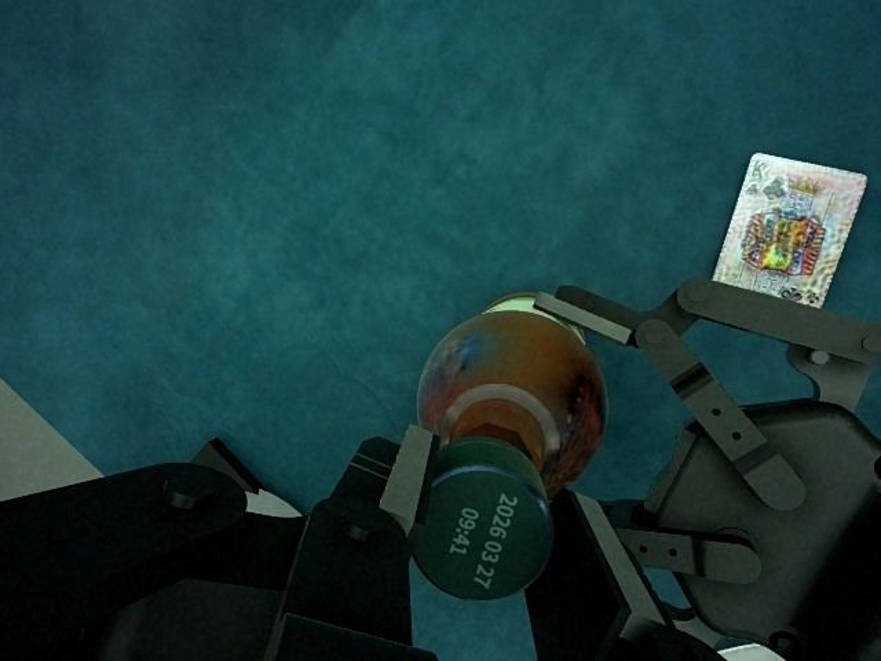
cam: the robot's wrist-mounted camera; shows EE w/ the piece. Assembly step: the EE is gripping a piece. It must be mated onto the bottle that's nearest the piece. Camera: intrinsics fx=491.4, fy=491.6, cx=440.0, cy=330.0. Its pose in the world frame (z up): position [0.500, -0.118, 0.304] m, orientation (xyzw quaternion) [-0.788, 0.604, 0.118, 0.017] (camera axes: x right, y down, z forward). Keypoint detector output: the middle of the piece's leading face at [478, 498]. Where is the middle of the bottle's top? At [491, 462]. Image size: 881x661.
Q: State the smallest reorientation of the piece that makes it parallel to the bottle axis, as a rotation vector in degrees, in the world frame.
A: [-8, -2, 0]
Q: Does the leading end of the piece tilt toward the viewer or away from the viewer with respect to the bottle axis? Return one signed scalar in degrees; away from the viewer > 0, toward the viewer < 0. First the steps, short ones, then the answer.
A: If it were straight, the piece would be seen about 27° from end-on
It's seen about 25° from end-on
Its back end leans 27 - 25 = 2° toward the viewer, so its leading end points away from the viewer
Final answer: 2
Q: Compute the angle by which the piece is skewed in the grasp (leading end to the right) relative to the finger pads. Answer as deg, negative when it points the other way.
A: 2
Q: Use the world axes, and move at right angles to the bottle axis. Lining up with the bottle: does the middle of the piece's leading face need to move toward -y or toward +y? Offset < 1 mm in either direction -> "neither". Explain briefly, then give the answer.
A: Move to the right ≈ 0.6 mm, along [0.00, -1.00, 0.00]
Move away from the viewer ≈ -3.7 mm, along [-1.00, 0.00, 0.00]
y: 0.6 × -1.0 + -3.7 × 0.0 = -0.6 mm
Final answer: neither
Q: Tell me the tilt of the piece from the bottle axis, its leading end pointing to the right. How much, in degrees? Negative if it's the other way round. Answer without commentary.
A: -8
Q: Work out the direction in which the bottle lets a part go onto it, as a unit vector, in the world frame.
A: [0.00, 0.00, -1.00]
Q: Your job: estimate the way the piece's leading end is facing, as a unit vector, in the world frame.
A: [-0.04, 0.13, -0.99]
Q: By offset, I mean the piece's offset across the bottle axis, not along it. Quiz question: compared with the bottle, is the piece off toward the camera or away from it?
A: Away from it
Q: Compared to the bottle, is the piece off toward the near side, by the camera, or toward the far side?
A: Toward the far side, 3.7 mm.
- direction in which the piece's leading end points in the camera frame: [0.07, -0.11, 0.99]
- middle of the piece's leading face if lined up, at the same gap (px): [485, 484]
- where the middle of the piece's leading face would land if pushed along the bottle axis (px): [485, 476]
